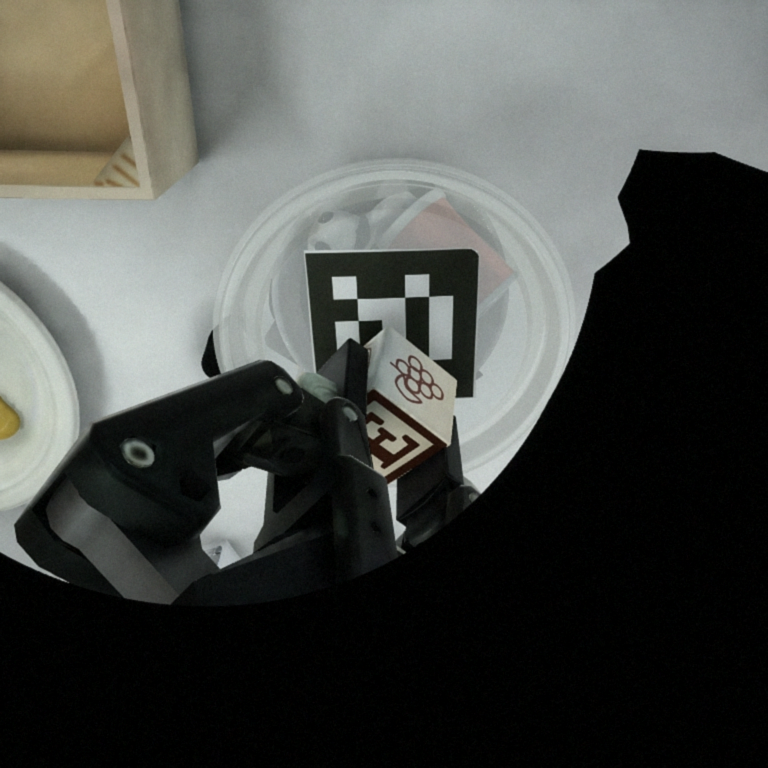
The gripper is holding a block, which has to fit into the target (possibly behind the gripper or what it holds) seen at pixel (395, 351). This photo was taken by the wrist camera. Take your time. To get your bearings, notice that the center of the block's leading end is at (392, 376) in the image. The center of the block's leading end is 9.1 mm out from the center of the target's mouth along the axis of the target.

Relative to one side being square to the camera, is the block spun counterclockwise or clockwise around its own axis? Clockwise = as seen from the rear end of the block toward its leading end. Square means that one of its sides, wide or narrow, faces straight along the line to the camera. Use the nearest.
Clockwise
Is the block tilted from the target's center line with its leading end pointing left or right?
Right
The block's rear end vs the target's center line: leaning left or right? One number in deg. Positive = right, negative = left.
-10
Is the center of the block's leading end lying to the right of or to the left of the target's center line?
Left
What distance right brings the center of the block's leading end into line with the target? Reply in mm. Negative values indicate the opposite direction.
1.1
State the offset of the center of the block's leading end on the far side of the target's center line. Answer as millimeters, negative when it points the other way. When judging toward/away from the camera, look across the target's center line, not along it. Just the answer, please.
4.5
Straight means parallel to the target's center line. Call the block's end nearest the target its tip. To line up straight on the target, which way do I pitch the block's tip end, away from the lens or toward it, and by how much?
Away from the lens, 10°
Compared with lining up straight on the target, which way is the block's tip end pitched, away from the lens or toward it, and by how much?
Toward the lens, 10°
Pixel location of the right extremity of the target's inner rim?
(559, 342)
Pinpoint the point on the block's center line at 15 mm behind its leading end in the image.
(386, 407)
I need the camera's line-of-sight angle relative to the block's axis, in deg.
41
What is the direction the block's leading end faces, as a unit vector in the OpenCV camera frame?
[0.15, -0.64, 0.75]
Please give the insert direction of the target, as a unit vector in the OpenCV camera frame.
[-0.01, -0.50, 0.87]
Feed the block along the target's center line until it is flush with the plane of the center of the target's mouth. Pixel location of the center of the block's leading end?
(392, 363)
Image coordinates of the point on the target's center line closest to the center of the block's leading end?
(395, 364)
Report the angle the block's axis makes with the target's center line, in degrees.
14
